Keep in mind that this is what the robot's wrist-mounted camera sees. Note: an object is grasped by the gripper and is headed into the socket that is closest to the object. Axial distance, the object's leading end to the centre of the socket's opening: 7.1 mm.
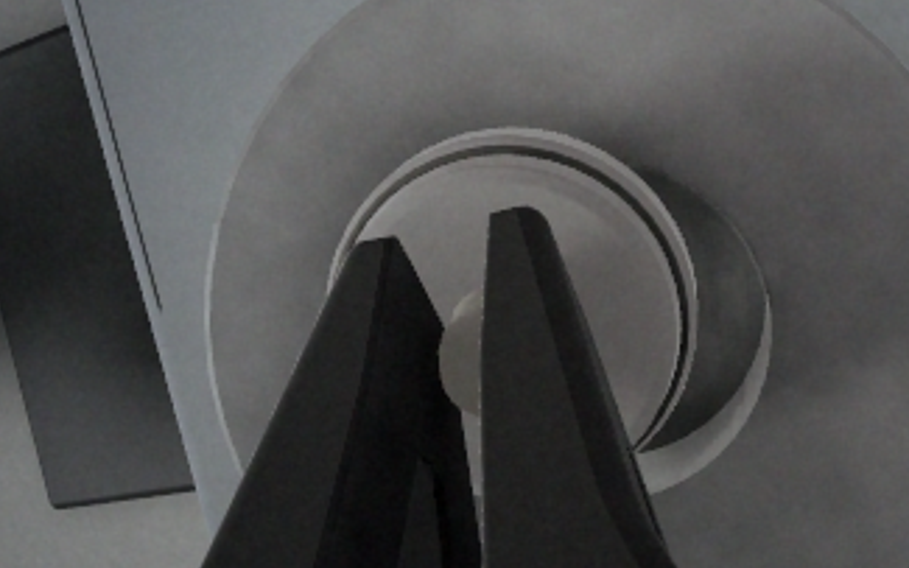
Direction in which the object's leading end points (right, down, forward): [0.07, -0.19, 0.98]
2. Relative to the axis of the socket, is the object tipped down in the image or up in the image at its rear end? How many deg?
3.6° down
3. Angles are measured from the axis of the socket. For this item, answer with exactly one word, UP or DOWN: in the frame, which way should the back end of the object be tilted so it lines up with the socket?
UP
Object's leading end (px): (516, 304)
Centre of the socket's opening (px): (595, 332)
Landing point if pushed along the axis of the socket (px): (526, 289)
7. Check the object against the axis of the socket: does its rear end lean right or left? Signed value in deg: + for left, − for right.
-0.4
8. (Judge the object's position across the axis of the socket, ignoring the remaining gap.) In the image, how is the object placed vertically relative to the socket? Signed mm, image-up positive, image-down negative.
+4 mm
